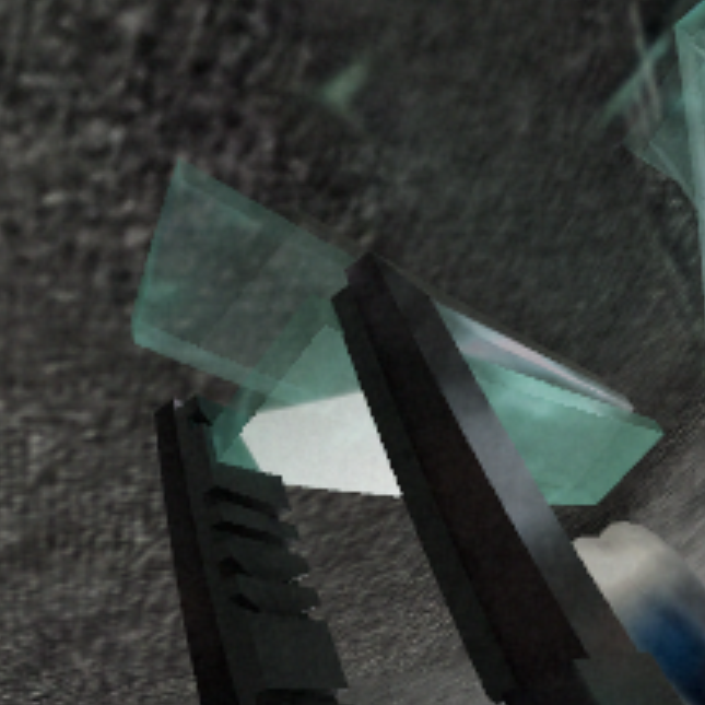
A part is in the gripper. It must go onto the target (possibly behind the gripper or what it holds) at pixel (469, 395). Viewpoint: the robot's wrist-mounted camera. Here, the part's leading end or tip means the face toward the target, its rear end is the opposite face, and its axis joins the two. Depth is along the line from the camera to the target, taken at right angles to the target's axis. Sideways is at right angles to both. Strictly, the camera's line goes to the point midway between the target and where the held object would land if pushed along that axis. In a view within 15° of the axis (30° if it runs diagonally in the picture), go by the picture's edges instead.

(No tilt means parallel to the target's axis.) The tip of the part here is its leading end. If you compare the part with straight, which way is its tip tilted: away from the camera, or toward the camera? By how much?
Toward the camera, 4 degrees

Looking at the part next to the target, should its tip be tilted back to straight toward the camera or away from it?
Its tip should be tilted back away from the camera.
